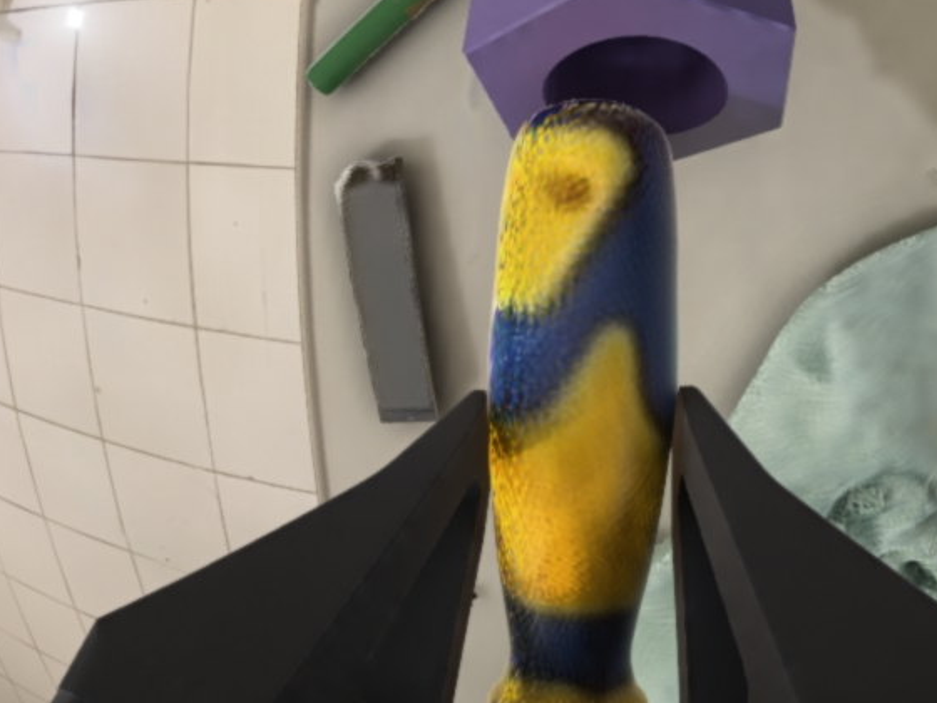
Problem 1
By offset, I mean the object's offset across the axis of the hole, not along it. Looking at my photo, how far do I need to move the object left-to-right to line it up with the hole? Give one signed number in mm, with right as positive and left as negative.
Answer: +7.5 mm

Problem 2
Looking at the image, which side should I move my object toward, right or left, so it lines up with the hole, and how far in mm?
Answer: Right, 7.5 mm

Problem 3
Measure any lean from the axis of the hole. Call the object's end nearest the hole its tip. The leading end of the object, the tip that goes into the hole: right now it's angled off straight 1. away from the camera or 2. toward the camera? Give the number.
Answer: 2

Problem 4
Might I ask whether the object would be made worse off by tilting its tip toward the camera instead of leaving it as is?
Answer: Yes

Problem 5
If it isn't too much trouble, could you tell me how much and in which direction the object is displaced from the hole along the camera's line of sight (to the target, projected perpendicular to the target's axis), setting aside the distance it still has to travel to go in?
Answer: 4.0 mm away from the camera

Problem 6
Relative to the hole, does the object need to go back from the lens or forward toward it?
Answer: Forward toward the lens, 4.0 mm.

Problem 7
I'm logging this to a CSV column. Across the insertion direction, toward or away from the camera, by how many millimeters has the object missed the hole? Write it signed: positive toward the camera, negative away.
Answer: -4.0
